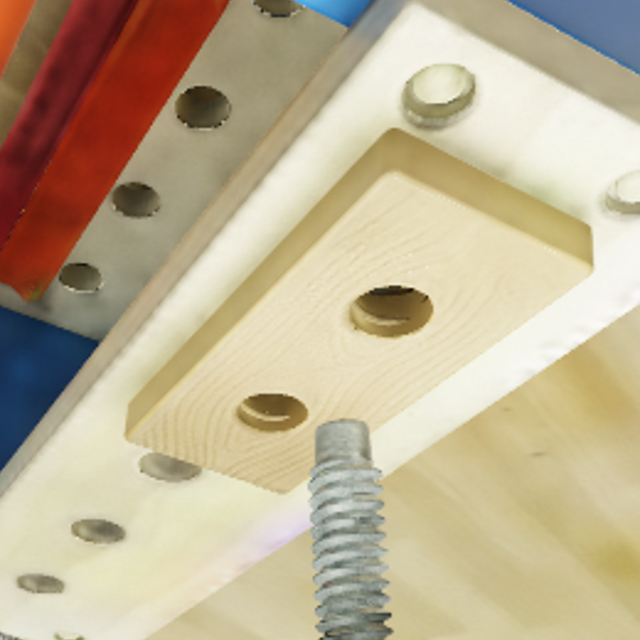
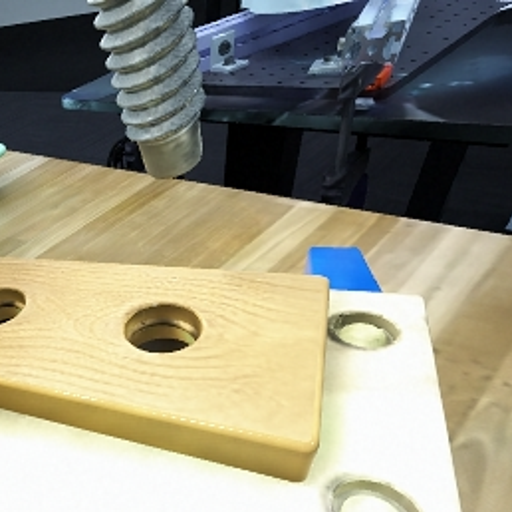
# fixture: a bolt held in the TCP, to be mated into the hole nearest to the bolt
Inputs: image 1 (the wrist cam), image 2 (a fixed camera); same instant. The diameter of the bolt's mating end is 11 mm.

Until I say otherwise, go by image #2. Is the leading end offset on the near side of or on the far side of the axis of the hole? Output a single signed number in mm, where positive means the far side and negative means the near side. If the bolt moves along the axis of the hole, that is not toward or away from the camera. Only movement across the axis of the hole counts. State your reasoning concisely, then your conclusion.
Image #2: leading end at (174, 164), hole at (162, 326)
Image #1: leading end at (341, 426), hole at (391, 313)
Let g be the gap along the axis, d the offset away from image #2's camera, and s the offset to the right in image #2
s ≈ 2.6 mm
In image #2 it looks 25.0 mm out along the axis: 0.77 g + 0.64 d - 0.01 s = 25.0
In image #1 it looks -7.2 mm across the axis (right is positive): -0.92 d + 0.38 s = -7.2
Solving: g = 25.1 mm, d = 8.9 mm
Final answer: 8.9

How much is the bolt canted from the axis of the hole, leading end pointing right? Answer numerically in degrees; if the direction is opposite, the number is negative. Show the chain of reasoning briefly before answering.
Leading end at (174, 164)
20 mm back along its center line: (143, 19)
If it were straight, that would be at (172, 2)
The difference has a component of 30.4 px left
At about 8.59 px/mm, that's 30.4 / 8.59 = 3.5 mm
Its rear end leans asin(3.5 / 20) = 10° that way, so its leading end points right
Final answer: 10

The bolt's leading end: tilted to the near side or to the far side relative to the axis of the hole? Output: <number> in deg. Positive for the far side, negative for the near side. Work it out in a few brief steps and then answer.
If it were straight, the bolt would be seen about 69° from end-on
It's seen about 60° from end-on
Its rear end leans 69 - 60 = 9° to the near side, so its leading end points to the far side
Final answer: 9
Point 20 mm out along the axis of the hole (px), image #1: (389, 416)
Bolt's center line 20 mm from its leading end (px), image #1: (349, 552)
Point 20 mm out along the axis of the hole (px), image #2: (158, 225)
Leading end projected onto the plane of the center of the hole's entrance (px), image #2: (175, 296)
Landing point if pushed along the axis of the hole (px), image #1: (345, 292)

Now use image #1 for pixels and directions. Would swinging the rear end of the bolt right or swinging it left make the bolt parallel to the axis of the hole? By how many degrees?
5° left

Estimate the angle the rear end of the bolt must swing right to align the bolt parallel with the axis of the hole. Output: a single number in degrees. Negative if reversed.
-5
